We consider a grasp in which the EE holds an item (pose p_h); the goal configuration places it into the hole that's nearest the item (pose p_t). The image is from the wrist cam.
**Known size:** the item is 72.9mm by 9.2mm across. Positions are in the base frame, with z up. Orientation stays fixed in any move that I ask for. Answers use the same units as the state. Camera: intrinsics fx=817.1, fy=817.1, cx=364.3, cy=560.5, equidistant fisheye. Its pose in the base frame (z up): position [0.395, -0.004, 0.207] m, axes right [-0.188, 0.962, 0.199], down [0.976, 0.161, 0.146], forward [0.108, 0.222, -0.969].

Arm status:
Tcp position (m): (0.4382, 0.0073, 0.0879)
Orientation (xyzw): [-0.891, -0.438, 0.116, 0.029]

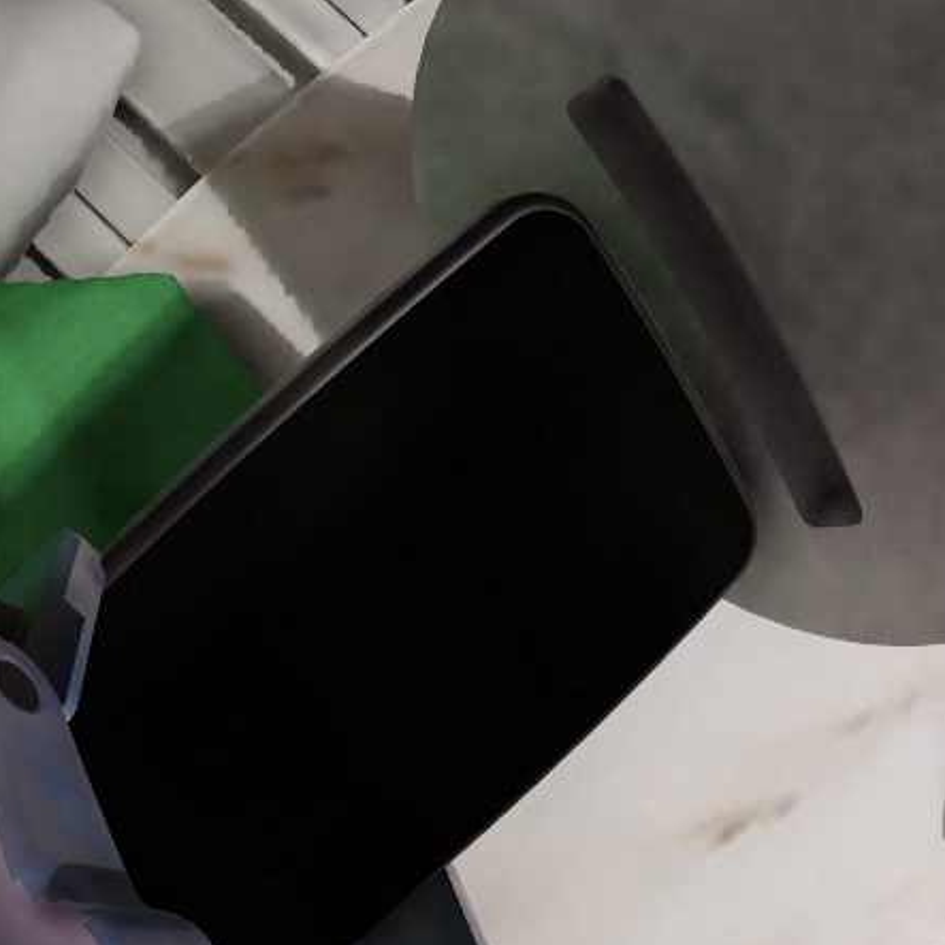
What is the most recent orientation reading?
[-0.891, -0.438, 0.116, 0.029]

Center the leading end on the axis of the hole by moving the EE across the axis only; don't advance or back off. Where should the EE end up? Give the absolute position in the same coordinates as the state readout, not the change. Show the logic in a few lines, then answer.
Now at (0.4382, 0.0073, 0.0879)
Move by (-0.0048, -0.0007, 0.0112)
x: 0.4382 - 0.0048 = 0.4334
y: 0.0073 - 0.0007 = 0.0066
z: 0.0879 + 0.0112 = 0.0991
Answer: (0.4334, 0.0066, 0.0991)
